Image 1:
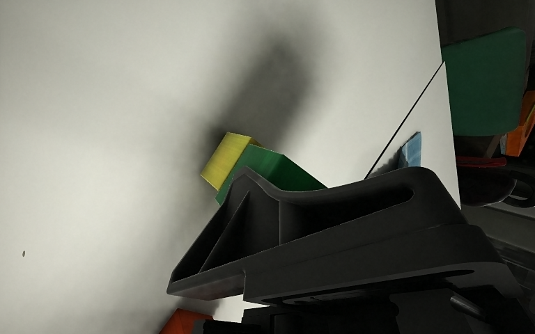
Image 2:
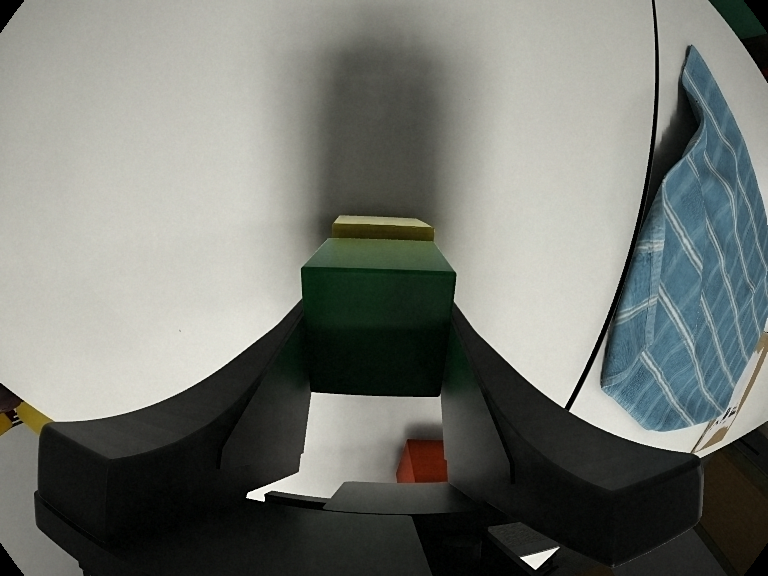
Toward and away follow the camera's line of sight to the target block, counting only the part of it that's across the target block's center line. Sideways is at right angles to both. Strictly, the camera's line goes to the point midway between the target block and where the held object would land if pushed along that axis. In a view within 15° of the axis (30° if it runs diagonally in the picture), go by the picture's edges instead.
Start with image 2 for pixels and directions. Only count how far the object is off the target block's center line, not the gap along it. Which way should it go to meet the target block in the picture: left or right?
Right
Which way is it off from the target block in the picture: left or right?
Left
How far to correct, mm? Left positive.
-3 mm
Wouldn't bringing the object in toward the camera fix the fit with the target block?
Yes
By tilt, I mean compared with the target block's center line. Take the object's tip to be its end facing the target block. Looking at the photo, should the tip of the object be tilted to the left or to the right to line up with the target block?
To the left.
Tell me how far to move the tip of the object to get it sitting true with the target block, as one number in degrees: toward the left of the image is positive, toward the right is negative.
5°
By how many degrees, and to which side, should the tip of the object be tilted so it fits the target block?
5° to the left
